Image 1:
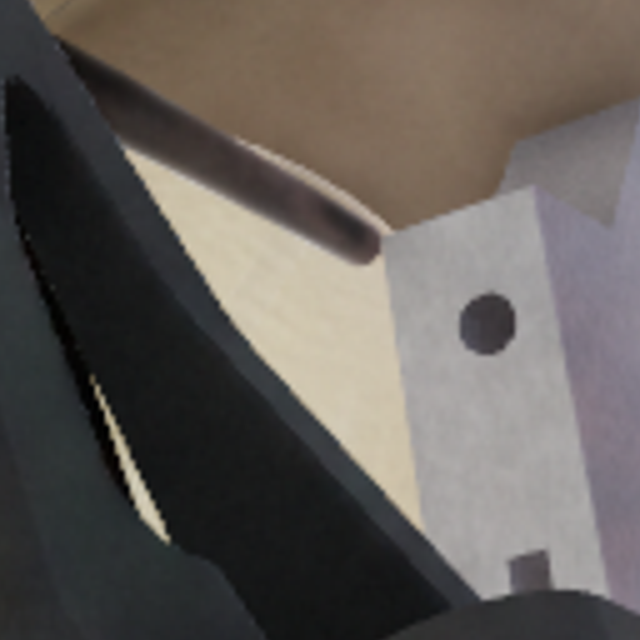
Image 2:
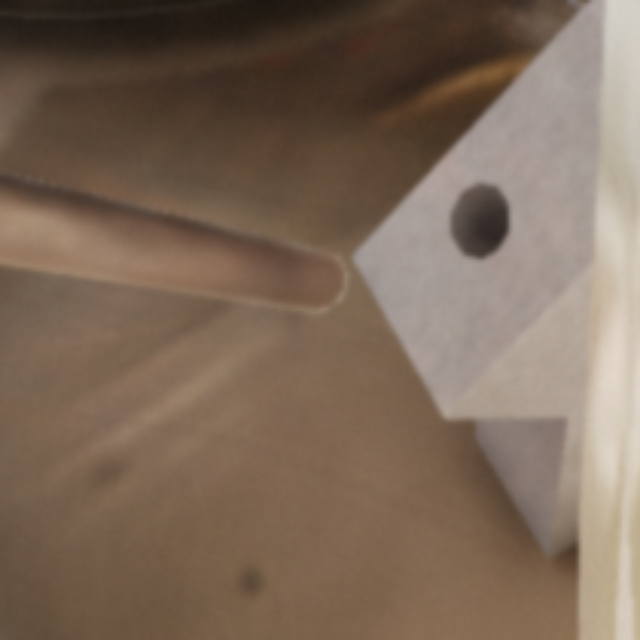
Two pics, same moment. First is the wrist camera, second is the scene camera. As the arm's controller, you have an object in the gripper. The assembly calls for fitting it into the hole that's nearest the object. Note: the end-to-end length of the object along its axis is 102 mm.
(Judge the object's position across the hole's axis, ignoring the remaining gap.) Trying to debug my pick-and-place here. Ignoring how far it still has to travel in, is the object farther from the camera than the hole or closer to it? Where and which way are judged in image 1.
Farther
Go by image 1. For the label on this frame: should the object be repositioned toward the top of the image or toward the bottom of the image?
Bottom
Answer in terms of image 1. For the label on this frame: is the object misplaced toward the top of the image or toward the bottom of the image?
Top
